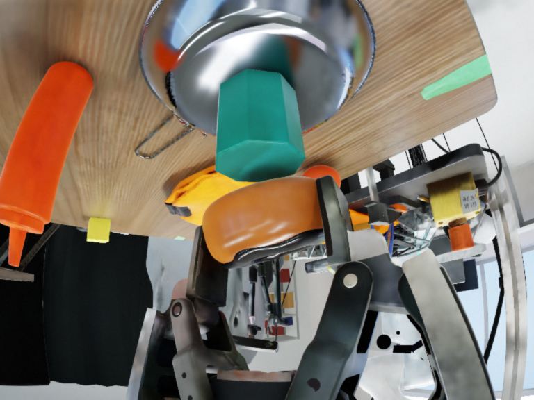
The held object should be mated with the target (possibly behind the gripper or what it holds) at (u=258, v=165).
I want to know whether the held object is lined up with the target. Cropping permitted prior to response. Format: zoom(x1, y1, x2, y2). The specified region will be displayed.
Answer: zoom(200, 110, 370, 280)
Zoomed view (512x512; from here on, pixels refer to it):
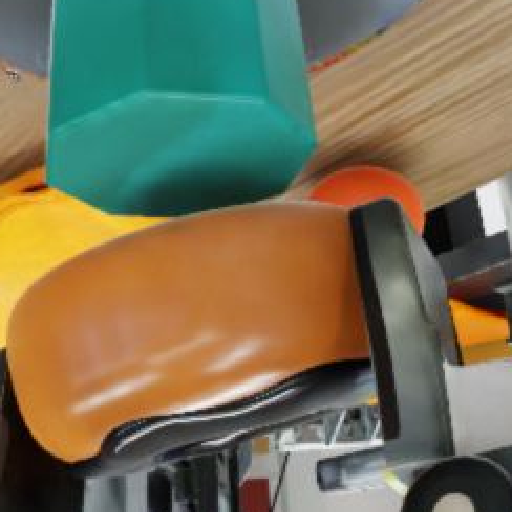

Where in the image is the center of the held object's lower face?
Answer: (186, 265)

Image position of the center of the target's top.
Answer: (177, 167)

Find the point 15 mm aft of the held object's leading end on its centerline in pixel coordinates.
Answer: (210, 358)

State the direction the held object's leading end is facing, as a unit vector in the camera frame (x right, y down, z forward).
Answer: [-0.24, -0.94, 0.25]

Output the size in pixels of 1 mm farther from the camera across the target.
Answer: 3.2

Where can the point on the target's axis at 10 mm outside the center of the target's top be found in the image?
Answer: (180, 231)

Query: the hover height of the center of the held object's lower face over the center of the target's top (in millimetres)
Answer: 9.7

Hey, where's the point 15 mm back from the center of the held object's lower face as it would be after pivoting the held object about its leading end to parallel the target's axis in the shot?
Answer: (192, 359)

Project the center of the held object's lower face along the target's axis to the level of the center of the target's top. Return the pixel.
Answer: (183, 209)

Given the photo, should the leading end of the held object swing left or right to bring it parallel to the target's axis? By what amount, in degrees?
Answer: 11° right

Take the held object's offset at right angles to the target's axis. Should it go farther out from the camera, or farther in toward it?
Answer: Farther in toward the camera, 14.8 mm.

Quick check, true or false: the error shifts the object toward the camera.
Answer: False

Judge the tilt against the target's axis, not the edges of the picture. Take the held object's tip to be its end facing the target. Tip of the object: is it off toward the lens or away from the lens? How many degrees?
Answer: Toward the lens, 4°

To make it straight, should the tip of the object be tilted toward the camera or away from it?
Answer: The tip should be tilted 4° away from the camera.
